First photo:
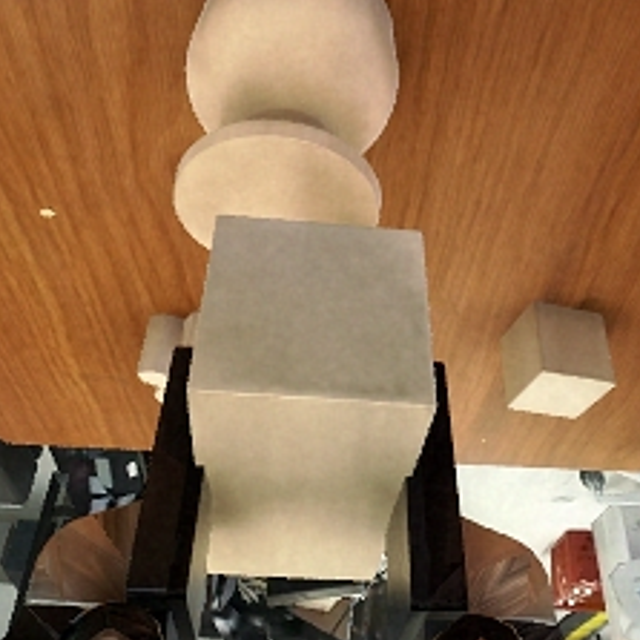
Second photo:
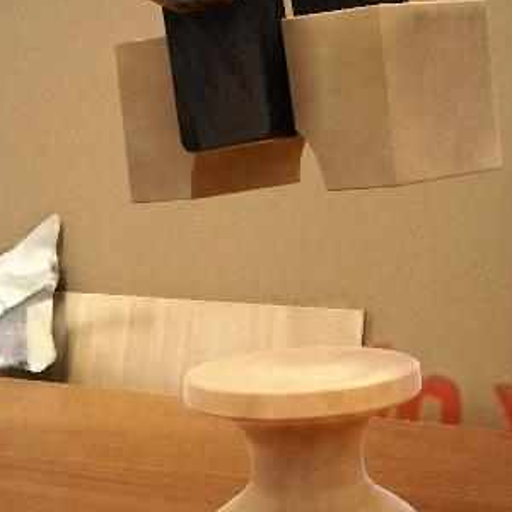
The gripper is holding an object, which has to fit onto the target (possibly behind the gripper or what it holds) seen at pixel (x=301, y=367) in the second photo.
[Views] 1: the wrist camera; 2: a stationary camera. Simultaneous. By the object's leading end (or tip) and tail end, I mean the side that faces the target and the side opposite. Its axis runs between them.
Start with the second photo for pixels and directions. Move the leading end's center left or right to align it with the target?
Left
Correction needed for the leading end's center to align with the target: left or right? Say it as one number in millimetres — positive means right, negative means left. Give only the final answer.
-3.7
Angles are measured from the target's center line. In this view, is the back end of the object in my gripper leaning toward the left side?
Yes
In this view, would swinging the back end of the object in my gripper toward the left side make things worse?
Yes
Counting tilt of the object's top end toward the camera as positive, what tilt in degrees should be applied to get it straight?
2.8°
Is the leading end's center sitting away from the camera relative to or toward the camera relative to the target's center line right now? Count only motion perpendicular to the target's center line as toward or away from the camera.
Away
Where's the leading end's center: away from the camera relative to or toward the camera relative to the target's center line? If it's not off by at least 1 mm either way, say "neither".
Away
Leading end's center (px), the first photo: [308, 343]
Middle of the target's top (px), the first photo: [277, 212]
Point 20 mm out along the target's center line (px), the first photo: [266, 296]
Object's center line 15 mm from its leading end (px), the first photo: [303, 422]
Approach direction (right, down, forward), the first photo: [0.02, -0.78, 0.62]
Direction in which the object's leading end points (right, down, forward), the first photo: [0.00, -0.74, 0.67]
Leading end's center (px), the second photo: [311, 186]
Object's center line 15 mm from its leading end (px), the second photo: [302, 100]
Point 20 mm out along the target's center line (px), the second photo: [293, 252]
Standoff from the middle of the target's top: 30.3 mm
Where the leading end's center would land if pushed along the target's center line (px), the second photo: [322, 358]
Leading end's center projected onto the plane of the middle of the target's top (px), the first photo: [318, 209]
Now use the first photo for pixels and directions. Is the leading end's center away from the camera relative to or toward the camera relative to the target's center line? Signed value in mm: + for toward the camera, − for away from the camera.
2.1
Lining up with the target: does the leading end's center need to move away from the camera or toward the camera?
Away
